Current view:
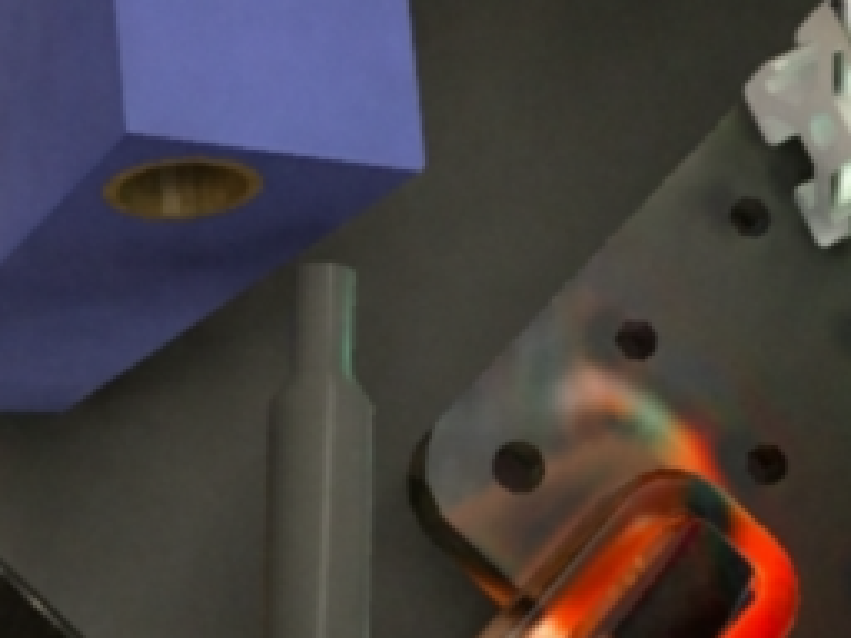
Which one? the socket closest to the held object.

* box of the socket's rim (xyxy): [116, 163, 248, 214]
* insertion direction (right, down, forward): [-0.09, -0.99, 0.08]
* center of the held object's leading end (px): (322, 273)
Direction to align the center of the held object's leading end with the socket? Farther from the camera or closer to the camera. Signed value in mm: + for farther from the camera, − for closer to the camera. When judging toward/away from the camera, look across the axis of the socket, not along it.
-12.5
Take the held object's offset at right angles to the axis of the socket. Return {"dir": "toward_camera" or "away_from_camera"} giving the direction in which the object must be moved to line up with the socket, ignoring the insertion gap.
{"dir": "toward_camera"}
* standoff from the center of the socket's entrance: 4.6 mm
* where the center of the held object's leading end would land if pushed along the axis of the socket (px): (318, 226)
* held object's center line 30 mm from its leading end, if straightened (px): (353, 583)
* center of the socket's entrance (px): (182, 190)
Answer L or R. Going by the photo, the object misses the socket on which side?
R
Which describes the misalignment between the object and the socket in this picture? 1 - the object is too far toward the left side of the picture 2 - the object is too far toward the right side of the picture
2
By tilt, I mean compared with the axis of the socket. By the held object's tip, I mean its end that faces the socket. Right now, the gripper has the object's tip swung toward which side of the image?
Right
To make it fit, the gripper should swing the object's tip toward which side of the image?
Left
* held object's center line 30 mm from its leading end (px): (315, 583)
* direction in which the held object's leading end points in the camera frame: [0.03, -0.99, 0.10]
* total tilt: 7°
